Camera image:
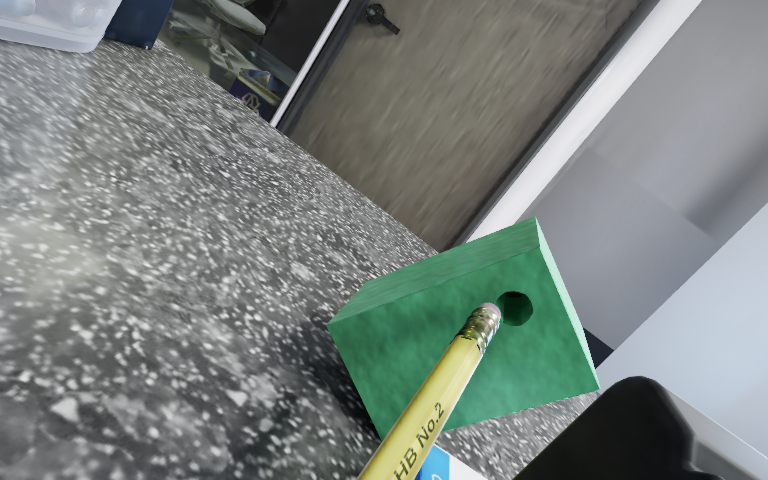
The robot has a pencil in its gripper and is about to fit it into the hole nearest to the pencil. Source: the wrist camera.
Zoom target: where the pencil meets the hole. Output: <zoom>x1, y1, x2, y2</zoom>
<zoom>430, 260, 590, 420</zoom>
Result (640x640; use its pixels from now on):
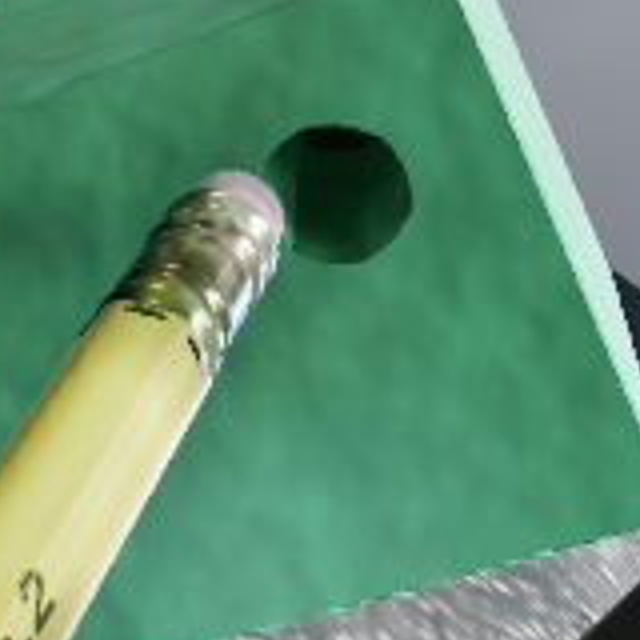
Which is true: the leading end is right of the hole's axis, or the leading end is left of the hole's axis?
left
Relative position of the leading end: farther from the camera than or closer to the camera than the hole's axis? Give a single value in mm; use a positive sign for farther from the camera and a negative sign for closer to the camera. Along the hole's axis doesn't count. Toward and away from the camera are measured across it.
0
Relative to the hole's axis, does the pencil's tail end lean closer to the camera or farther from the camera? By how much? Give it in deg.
5.8 deg farther
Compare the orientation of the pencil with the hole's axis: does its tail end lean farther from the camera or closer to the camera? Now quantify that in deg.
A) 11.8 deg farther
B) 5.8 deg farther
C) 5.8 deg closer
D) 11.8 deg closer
B
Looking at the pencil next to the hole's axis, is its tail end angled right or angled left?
left
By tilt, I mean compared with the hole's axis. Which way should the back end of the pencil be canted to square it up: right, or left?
It should be canted right.
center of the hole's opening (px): (333, 195)
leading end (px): (238, 211)
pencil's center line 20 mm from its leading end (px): (143, 361)
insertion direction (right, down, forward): [0.25, -0.23, 0.94]
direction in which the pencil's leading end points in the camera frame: [0.44, -0.30, 0.85]
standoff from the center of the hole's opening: 4 mm
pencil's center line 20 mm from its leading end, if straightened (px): (217, 342)
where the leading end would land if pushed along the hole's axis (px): (241, 187)
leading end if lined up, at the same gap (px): (332, 219)
